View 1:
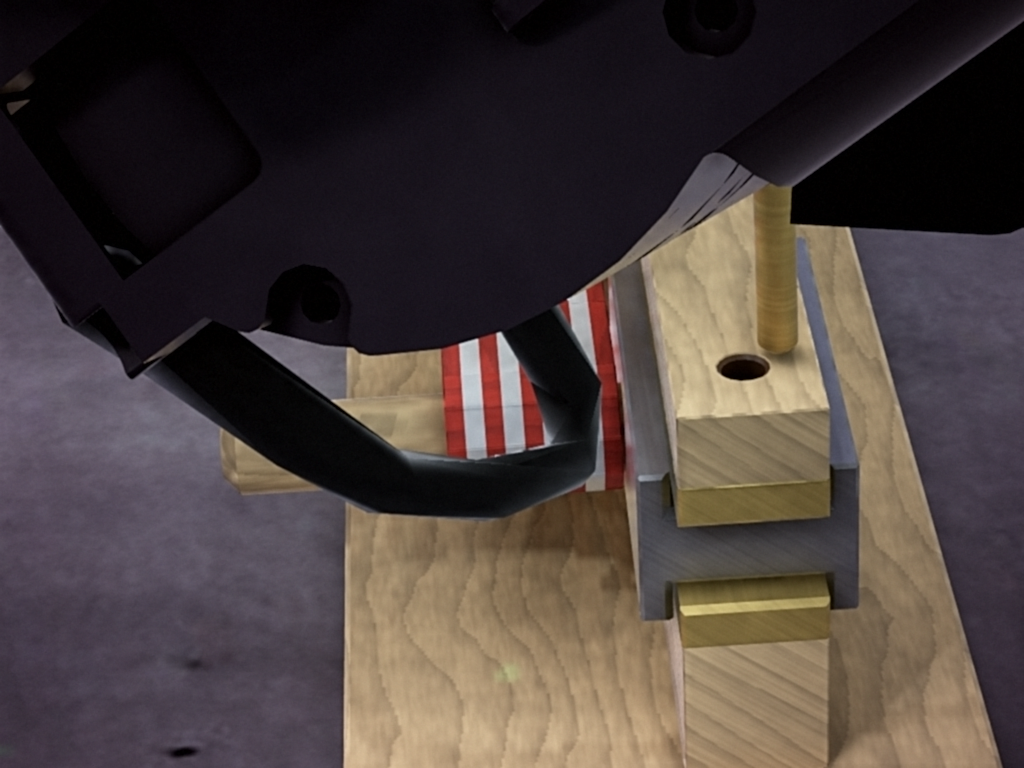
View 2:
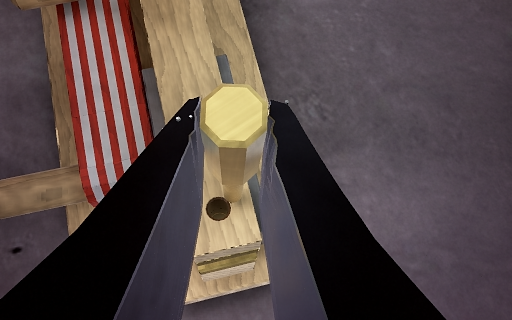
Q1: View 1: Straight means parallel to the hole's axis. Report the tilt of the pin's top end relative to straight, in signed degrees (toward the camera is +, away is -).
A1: +6°

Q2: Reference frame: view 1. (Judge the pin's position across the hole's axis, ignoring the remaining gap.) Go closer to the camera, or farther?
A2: Closer.

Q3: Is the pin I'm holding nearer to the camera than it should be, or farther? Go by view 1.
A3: It's farther than it should be.

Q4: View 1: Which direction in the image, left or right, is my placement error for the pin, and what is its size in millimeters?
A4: Right, 5.0 mm

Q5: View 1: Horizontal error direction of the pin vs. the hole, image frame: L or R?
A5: R
